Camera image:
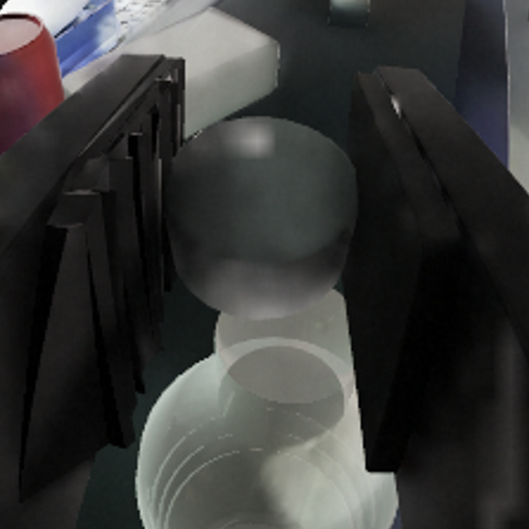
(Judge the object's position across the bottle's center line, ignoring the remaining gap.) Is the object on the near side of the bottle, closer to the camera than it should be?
No
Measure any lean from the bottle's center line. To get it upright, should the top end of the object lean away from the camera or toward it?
away
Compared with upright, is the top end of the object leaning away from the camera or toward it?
toward
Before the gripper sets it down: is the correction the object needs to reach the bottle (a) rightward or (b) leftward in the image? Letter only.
a
